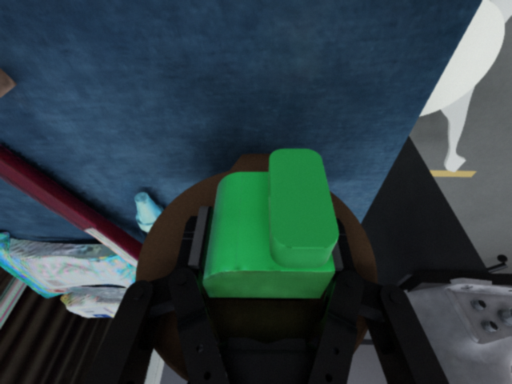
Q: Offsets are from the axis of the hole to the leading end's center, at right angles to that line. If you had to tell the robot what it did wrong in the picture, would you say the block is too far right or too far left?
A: I'd say it's too far right.
